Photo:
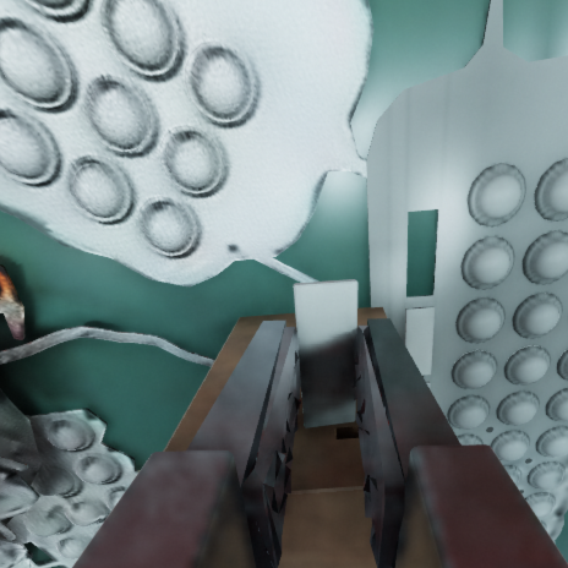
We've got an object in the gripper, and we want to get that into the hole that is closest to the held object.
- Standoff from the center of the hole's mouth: 0.3 mm

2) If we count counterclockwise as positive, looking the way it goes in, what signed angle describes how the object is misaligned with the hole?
9°

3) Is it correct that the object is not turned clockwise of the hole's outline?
Yes
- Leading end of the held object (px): x=329, y=423
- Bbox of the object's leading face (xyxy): [303, 417, 355, 429]
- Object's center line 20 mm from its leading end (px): x=327, y=342

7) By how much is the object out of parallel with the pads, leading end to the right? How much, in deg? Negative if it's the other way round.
0
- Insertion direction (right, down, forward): [0.07, 0.88, 0.48]
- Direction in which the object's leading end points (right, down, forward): [0.01, 0.87, 0.50]

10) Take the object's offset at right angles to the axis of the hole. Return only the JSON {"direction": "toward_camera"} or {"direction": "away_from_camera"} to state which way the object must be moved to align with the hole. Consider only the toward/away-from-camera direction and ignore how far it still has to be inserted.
{"direction": "toward_camera"}

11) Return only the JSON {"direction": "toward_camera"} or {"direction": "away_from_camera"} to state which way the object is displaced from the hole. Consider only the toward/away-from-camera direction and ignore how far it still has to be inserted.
{"direction": "away_from_camera"}

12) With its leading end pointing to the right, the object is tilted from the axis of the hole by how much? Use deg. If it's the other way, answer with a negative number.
-3

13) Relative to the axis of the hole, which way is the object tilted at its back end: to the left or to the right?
Right
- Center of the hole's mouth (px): x=366, y=431
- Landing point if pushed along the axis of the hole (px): x=329, y=424
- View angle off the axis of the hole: 50°

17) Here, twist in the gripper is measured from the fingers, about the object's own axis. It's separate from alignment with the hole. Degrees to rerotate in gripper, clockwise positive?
+10°

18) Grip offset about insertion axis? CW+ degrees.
-10°
